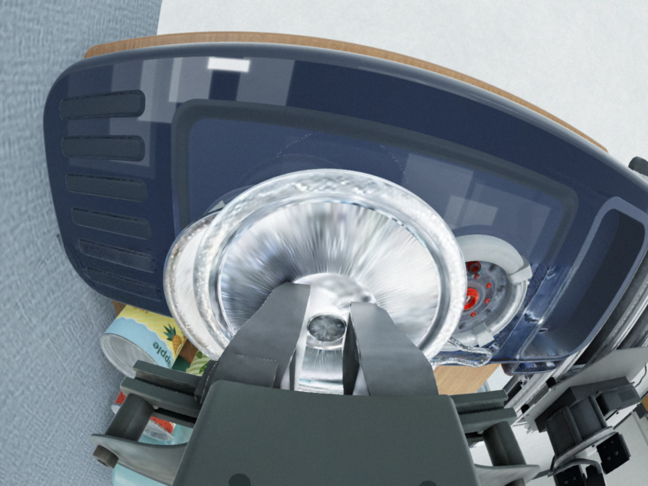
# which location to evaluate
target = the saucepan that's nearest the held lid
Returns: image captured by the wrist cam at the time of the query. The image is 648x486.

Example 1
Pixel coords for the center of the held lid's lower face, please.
(328, 309)
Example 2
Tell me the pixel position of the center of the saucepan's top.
(270, 318)
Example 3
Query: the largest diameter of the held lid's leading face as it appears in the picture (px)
232
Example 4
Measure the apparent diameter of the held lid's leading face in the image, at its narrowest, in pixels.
188
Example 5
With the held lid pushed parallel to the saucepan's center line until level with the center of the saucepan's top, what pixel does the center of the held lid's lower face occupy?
(328, 299)
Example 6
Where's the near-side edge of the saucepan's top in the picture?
(285, 205)
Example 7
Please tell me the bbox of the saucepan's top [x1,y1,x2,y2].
[162, 204, 393, 386]
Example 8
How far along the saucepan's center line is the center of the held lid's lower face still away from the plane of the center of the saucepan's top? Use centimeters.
0.57 cm
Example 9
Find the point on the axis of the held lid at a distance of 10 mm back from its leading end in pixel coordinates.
(327, 327)
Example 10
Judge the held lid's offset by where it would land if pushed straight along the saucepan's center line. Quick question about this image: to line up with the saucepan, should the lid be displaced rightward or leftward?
It should be displaced leftward.
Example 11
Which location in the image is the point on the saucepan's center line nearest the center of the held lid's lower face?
(267, 328)
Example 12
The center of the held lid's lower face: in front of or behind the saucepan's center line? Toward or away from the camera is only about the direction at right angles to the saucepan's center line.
In front
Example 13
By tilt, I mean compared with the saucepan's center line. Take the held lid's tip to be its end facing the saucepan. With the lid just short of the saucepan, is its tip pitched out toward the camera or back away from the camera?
Back away from the camera
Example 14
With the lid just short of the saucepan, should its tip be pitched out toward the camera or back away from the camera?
Out toward the camera
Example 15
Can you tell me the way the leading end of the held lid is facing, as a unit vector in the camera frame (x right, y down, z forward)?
[0.05, -0.44, 0.90]
